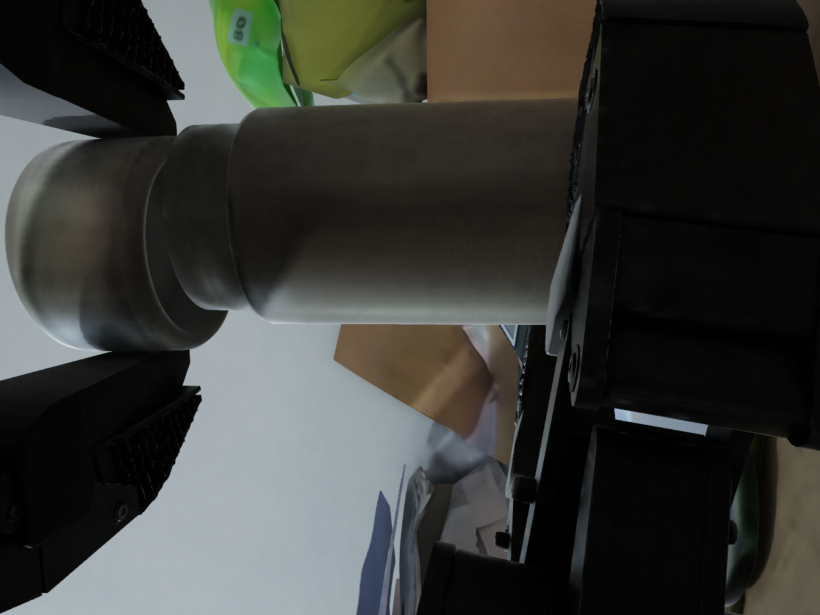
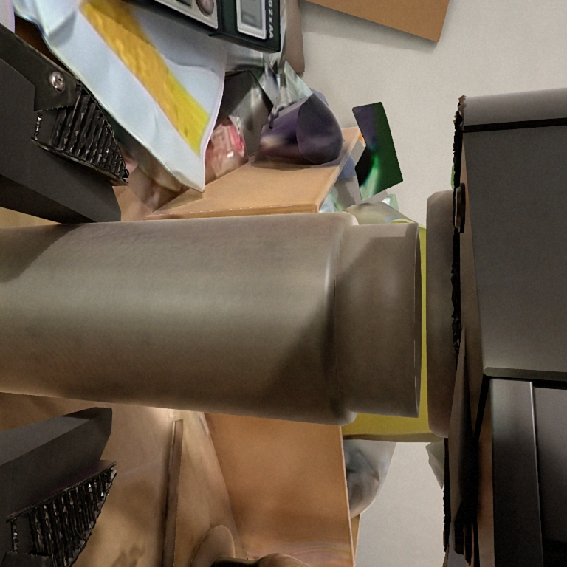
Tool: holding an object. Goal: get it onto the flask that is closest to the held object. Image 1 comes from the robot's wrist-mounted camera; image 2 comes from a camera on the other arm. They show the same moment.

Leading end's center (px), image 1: [196, 244]
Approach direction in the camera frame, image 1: [1.00, -0.01, -0.09]
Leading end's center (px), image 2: [428, 311]
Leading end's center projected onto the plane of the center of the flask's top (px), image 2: [417, 311]
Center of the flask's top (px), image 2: [418, 320]
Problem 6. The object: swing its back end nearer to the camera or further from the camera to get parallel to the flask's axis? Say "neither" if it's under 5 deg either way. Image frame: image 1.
neither
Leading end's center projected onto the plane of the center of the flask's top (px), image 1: [206, 244]
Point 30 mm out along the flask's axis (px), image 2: [539, 323]
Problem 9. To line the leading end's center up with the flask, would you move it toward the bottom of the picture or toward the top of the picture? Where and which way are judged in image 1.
Up
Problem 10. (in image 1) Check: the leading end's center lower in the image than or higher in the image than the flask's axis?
Lower
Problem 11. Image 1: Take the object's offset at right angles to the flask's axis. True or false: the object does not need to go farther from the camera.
False
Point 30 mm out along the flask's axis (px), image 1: [113, 221]
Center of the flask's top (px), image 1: [208, 219]
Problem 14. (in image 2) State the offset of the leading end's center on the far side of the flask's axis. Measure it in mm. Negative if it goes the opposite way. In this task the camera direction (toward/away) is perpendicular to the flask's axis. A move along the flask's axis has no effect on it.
-7.4
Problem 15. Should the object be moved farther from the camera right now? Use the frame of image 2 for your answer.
Yes
